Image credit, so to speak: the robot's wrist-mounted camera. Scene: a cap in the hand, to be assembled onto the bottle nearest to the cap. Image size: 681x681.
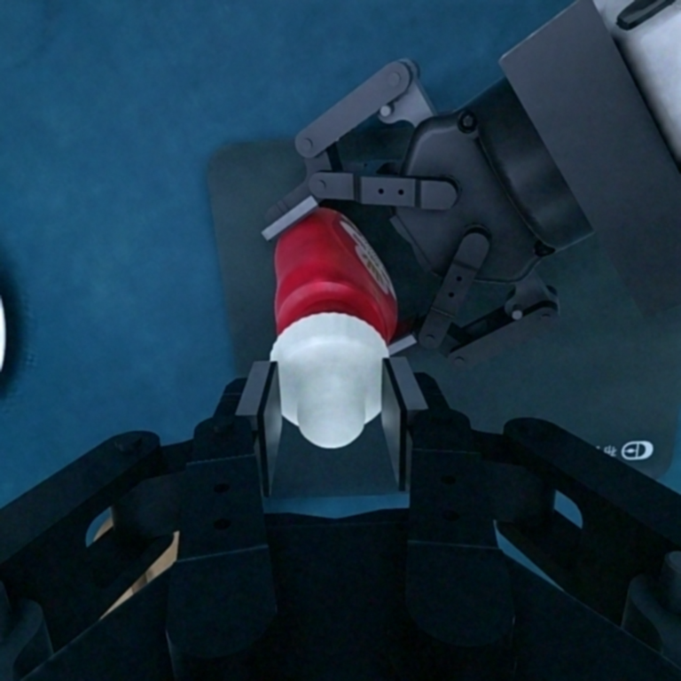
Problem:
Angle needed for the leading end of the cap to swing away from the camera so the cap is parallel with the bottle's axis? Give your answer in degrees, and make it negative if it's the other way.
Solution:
14
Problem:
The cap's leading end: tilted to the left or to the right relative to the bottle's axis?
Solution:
Left
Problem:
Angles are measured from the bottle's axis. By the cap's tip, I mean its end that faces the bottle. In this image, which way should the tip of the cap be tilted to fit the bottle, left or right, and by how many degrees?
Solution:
Right, 5 degrees
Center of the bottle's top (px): (329, 347)
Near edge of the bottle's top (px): (334, 307)
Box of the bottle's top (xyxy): [288, 307, 370, 384]
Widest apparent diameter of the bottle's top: 82 px
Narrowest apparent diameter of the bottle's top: 76 px
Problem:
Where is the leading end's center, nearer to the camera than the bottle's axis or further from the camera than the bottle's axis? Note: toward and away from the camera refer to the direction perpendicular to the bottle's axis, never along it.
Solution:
Nearer
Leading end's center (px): (329, 363)
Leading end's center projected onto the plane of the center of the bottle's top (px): (332, 340)
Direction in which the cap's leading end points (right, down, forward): [-0.03, -0.55, 0.83]
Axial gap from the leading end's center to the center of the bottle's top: 22.2 mm
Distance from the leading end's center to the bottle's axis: 2.9 mm
